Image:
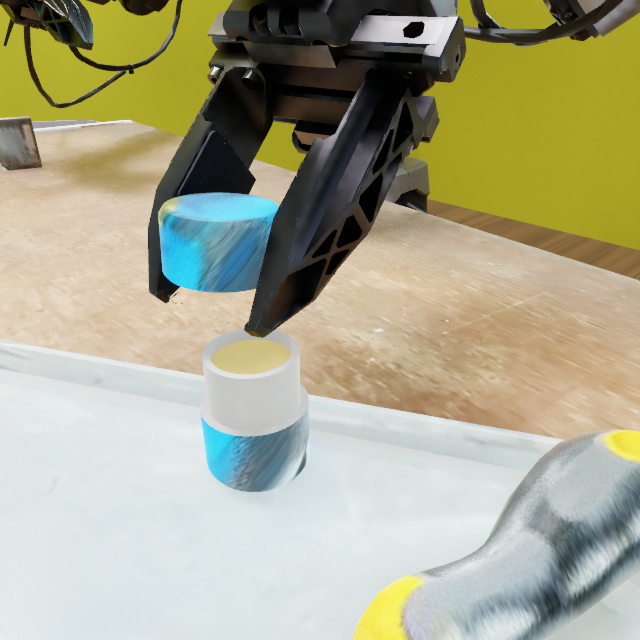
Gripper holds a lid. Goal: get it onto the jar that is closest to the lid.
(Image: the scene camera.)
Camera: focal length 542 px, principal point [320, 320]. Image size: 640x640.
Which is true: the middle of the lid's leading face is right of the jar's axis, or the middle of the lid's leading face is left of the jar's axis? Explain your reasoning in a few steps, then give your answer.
Leading end at [223, 270], jar at [250, 351]
Gap along the axis ≈ 18.8 mm
Pushed straight on, it lands at [228, 328]
Its miss has a component of 19.9 px left
Scale that way ≈ 3.49 px/mm
Offset = 19.9 / 3.49 = 5.7 mm
=> left

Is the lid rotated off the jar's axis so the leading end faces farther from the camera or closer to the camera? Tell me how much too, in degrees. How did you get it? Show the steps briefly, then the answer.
If it were straight, the lid would be seen about 68° from end-on
It's seen about 69° from end-on
Its top leans 69 - 68 = 1° farther from the camera, so its leading end points closer to the camera
=> 1 deg closer

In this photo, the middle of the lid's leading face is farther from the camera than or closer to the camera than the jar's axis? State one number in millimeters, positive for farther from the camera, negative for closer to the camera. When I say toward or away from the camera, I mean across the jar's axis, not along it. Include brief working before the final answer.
Leading end at [223, 270], jar at [250, 351]
Gap along the axis ≈ 18.8 mm
Pushed straight on, it lands at [228, 328]
Its miss has a component of 24.9 px farther from the camera
Scale that way ≈ 1.71 px/mm
Offset = 24.9 / 1.71 = 14.6 mm
=> +14.6

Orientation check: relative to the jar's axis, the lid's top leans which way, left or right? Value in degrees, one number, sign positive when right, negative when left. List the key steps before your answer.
Leading end at [223, 270]
10 mm back along its center line: [222, 236]
If it were straight, that would be at [220, 237]
The difference has a component of 2.4 px right
At about 3.67 px/mm, that's 2.4 / 3.67 = 0.7 mm
Its top leans asin(0.7 / 10) = 4° that way, so its leading end points left
=> +4

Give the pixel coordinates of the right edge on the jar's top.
[299, 347]

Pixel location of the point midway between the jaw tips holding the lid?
[202, 316]

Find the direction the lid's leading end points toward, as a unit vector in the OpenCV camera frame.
[-0.05, 0.90, 0.44]
